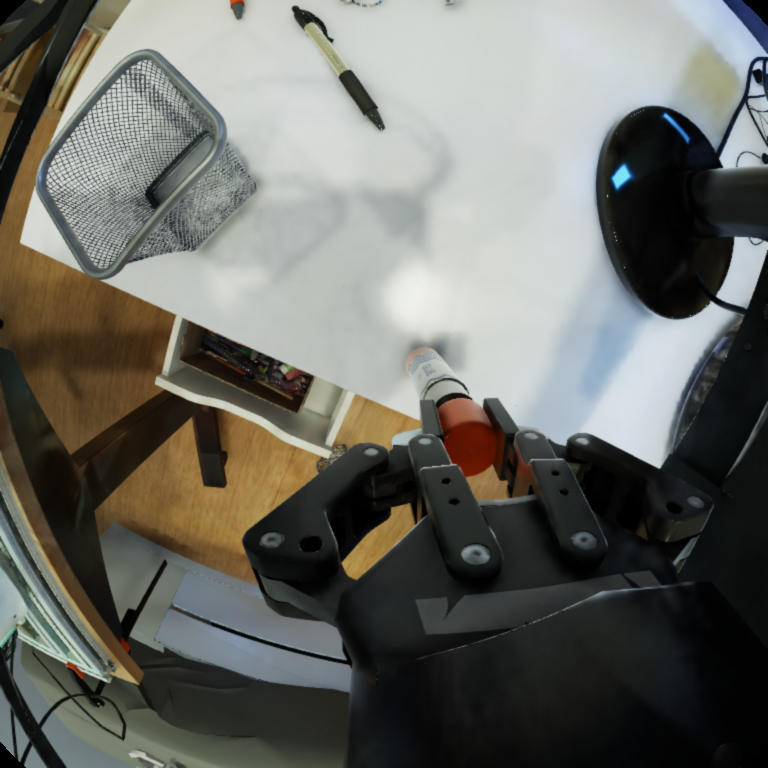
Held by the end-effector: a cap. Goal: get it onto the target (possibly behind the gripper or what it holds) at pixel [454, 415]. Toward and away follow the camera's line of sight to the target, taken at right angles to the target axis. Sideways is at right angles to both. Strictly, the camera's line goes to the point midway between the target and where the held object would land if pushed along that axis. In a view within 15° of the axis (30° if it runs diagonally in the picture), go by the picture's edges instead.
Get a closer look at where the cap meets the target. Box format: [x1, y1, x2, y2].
[390, 370, 490, 470]
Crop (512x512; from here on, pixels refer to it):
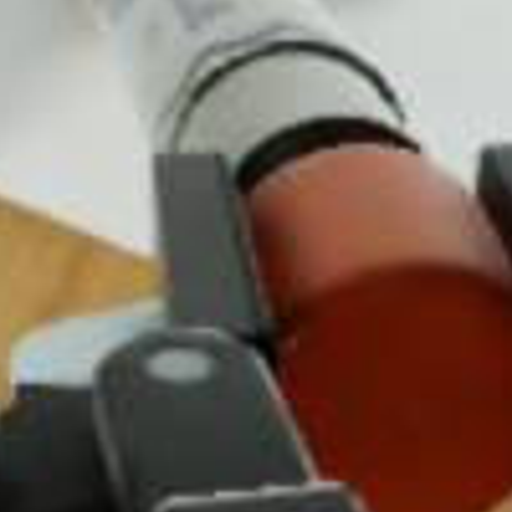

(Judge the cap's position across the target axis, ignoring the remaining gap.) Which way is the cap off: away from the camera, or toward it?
away

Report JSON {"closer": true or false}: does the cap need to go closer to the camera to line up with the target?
{"closer": true}

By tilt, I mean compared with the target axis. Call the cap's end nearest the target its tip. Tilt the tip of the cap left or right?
Left

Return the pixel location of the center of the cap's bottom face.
[353, 281]

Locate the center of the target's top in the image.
[330, 232]

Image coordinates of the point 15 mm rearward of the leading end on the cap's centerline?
[383, 360]

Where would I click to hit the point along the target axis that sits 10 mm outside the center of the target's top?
[355, 274]

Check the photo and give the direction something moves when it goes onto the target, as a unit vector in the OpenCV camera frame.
[-0.05, -0.30, 0.95]

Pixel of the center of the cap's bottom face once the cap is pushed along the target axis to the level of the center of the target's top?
[333, 246]

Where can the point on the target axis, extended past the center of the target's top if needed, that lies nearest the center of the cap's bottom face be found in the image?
[350, 266]
